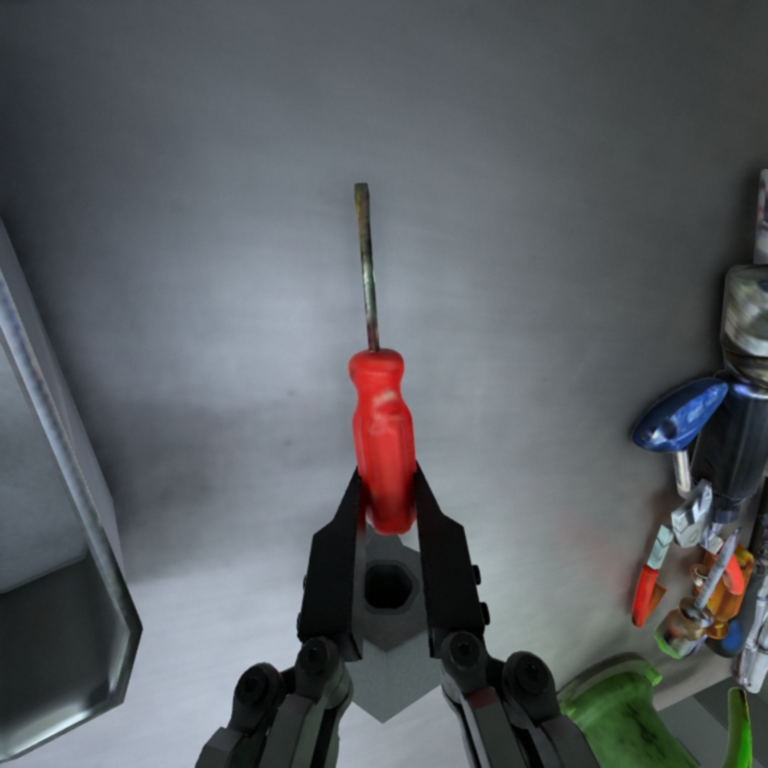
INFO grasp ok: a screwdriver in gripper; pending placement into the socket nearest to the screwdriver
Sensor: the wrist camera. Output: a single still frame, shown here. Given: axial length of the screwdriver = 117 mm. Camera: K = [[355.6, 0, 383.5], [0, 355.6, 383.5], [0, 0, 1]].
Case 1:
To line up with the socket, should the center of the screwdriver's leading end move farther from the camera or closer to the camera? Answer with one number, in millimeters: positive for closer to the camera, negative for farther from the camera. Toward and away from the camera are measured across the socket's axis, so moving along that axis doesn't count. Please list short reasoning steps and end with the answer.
Leading end at x=393, y=523, socket at x=386, y=584
Gap along the axis ≈ 30.8 mm
Pushed straight in, it lands at x=390, y=583
Its miss has a component of 1.2 px farther from the camera
Scale that way ≈ 2.08 px/mm
Offset = 1.2 / 2.08 = 0.6 mm
So: +0.6

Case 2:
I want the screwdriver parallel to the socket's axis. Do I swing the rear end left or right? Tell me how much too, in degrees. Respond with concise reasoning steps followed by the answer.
Leading end at x=393, y=523
50 mm back along its center line: x=380, y=403
If it were straight, that would be at x=399, y=402
The difference has a component of 19.1 px left
At about 2.94 px/mm, that's 19.1 / 2.94 = 6.5 mm
Its rear end leans asin(6.5 / 50) = 7° that way, so its leading end points right
So: right, 7°
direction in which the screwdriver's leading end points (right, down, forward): [0.10, 0.94, 0.32]
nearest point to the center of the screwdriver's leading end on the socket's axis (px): x=389, y=523
